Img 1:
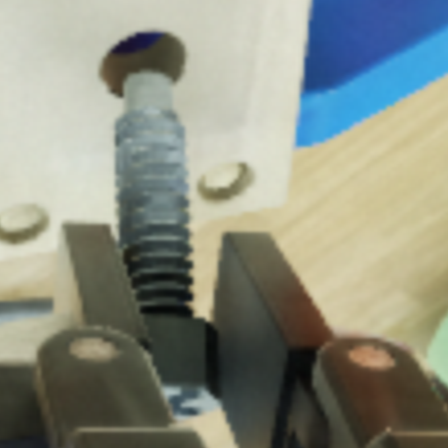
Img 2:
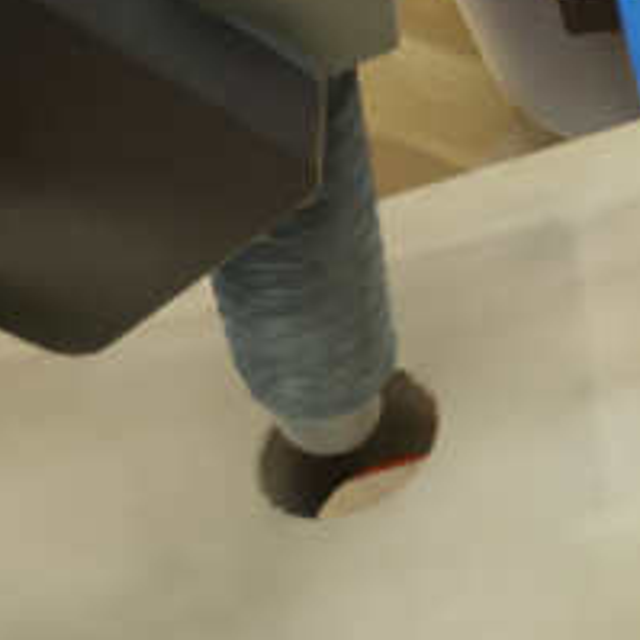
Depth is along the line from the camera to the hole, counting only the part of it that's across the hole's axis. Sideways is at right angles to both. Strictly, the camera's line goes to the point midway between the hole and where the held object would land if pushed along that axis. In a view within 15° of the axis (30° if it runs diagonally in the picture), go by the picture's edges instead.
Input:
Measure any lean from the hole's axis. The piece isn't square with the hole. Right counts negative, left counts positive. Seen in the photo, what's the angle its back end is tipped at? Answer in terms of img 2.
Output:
-10°
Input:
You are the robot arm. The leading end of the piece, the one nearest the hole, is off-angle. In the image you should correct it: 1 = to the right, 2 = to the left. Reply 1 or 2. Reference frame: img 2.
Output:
1
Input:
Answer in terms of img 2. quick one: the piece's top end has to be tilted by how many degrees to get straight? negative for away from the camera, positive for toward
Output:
-16°
